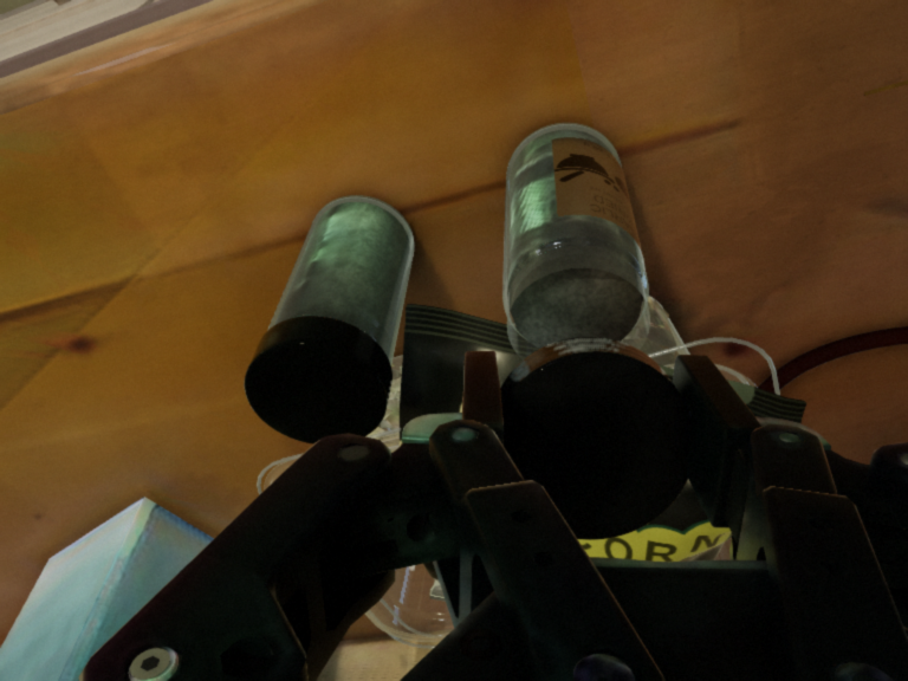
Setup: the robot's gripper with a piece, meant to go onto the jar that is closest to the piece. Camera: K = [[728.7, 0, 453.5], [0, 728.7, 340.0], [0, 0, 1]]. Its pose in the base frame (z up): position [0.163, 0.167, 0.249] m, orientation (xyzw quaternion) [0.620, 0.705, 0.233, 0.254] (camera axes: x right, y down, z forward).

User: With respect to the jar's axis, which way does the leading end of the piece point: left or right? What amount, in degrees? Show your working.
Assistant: Leading end at (585,427)
10 mm back along its center line: (591,444)
If it were straight, that would be at (588,460)
The difference has a component of 4.0 px right
At about 4.56 px/mm, that's 4.0 / 4.56 = 0.9 mm
Its tail end leans asin(0.9 / 10) = 5° that way, so its leading end points left
So: 5° left
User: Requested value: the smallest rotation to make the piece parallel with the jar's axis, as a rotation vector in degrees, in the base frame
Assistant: [-2, 25, 0]
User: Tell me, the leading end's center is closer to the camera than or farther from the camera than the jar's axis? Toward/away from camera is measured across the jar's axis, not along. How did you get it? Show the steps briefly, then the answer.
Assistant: Leading end at (585,427), jar at (575,308)
Gap along the axis ≈ 47.8 mm
Pushed straight on, it lands at (573,304)
Its miss has a component of 4.2 px closer to the camera
Scale that way ≈ 2.78 px/mm
Offset = 4.2 / 2.78 = 1.5 mm
So: Closer
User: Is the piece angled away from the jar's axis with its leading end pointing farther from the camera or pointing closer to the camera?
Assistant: Farther
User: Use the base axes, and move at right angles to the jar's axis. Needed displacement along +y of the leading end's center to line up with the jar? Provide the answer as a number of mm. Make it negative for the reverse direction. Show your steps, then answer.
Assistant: Move right ≈ 0.5 mm, along [-0.28, 0.96, 0.00]
Move farther from the camera ≈ 1.5 mm, along [0.96, 0.28, 0.00]
y: 0.5 × 0.96 + 1.5 × 0.28 = 0.9 mm
So: +0.9
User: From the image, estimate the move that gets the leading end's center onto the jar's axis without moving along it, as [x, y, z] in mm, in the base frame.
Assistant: [1.3, 0.9, 0.0]
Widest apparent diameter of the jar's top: 130 px
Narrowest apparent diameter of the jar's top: 101 px
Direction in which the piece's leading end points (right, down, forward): [0.05, -0.27, 0.96]
